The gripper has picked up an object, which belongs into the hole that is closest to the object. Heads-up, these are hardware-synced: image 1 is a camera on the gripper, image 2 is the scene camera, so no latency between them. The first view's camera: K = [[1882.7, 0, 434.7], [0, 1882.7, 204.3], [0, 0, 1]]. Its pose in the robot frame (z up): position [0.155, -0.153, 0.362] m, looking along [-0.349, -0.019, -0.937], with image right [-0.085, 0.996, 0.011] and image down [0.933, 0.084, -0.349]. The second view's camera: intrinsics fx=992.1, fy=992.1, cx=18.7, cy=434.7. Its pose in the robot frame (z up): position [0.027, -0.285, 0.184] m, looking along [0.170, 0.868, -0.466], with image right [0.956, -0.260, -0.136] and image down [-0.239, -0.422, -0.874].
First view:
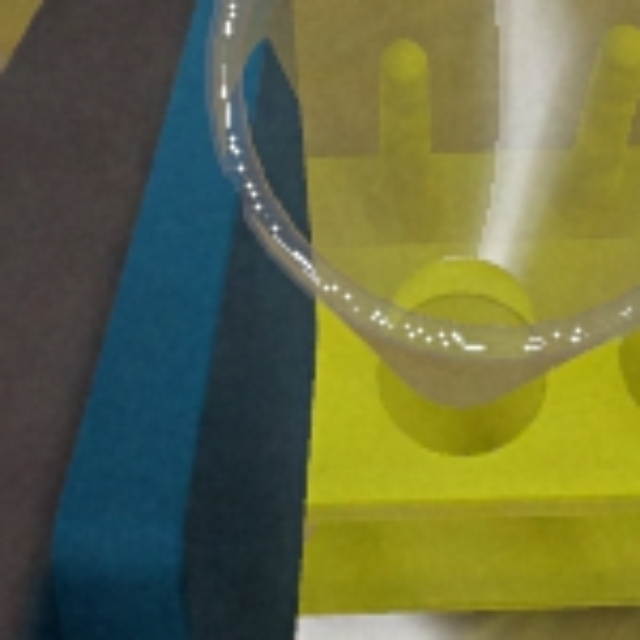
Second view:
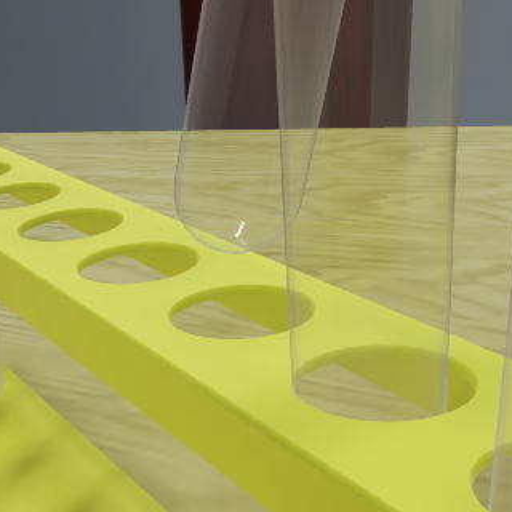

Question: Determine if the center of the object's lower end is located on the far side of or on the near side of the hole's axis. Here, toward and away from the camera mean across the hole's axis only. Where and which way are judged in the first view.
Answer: far side
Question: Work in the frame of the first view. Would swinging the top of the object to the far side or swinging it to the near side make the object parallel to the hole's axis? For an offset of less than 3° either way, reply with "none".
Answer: far side
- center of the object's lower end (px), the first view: (461, 334)
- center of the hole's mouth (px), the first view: (462, 373)
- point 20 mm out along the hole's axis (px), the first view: (466, 329)
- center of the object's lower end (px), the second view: (226, 251)
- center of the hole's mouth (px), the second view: (240, 310)
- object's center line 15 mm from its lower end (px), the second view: (245, 148)
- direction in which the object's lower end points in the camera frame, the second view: [-0.10, 0.91, 0.41]
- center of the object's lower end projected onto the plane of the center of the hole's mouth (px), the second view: (229, 314)
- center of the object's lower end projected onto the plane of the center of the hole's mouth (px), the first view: (459, 356)
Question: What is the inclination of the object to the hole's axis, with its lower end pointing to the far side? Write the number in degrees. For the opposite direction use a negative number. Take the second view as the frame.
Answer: -6
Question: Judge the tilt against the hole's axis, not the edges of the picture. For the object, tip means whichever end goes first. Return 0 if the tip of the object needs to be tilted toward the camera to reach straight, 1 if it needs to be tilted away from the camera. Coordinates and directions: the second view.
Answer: 1
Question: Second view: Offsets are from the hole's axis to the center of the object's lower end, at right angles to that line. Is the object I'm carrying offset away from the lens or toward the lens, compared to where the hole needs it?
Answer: It's offset toward the lens.
